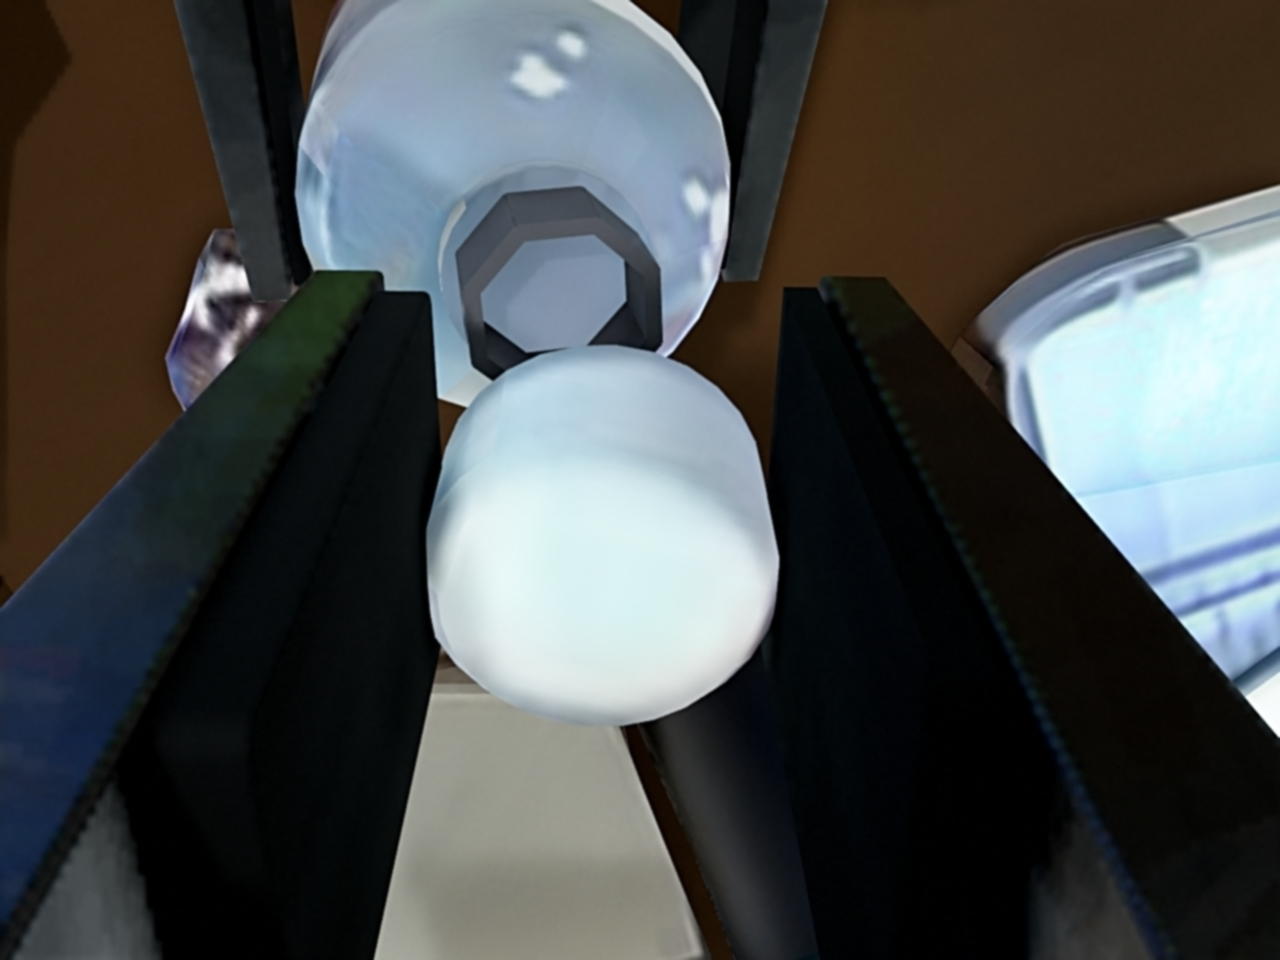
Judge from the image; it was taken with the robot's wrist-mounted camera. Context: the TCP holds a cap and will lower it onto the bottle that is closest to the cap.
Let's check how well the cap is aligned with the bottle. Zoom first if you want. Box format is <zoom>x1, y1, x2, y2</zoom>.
<zoom>300, 120, 930, 750</zoom>
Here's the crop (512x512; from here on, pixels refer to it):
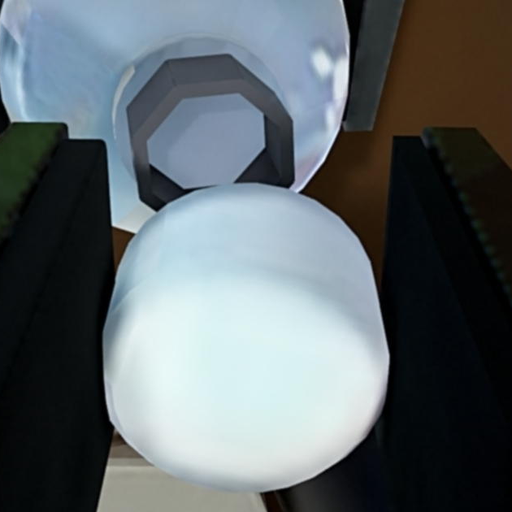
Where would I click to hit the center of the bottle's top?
(216, 161)
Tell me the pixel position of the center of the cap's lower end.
(245, 302)
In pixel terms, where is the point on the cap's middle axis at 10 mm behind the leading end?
(243, 370)
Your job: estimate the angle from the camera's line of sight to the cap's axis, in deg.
31
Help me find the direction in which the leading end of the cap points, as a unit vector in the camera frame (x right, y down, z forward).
[-0.01, -0.51, 0.86]
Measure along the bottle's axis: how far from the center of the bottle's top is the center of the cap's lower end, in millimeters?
20.3 mm
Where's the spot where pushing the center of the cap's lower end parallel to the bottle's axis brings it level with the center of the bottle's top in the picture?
(211, 205)
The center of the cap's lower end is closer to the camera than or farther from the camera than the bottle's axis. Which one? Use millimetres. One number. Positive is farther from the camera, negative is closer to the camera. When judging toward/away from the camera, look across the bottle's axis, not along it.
+4.4
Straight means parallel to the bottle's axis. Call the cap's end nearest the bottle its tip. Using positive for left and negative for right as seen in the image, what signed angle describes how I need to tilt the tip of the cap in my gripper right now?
11°
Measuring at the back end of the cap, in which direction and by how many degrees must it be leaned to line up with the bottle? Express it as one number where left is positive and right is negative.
-11°
